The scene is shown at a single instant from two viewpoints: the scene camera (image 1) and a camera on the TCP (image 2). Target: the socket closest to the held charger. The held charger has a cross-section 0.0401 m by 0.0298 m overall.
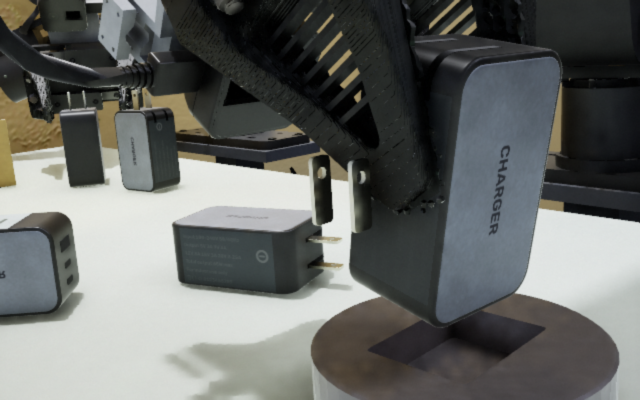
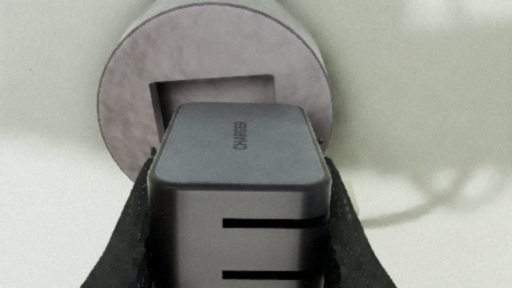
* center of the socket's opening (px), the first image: (458, 338)
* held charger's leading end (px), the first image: (436, 290)
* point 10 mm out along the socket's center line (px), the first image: (457, 306)
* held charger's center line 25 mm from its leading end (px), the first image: (447, 204)
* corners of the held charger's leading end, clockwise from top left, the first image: (354, 285), (436, 255), (518, 294), (436, 333)
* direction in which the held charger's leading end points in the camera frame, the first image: [-0.05, 0.93, 0.36]
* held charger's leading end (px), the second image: (240, 145)
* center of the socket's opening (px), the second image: (216, 120)
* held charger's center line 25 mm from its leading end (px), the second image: (239, 174)
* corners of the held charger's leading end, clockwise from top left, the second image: (188, 100), (293, 102), (289, 186), (189, 185)
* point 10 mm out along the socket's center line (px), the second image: (214, 134)
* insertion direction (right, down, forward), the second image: [-0.01, -0.50, 0.87]
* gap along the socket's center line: 17.3 mm
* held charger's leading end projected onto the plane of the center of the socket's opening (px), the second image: (240, 120)
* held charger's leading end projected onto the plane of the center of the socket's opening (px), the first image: (438, 349)

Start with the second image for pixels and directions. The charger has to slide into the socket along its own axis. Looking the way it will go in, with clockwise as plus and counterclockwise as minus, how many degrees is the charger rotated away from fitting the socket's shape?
+6°

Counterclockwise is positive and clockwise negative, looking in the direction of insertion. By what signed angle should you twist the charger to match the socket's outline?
+6°

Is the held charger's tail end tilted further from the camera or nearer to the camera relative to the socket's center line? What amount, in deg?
10° nearer

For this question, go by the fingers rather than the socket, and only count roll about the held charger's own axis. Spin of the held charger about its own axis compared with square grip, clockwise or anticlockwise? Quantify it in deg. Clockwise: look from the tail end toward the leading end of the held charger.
1° clockwise
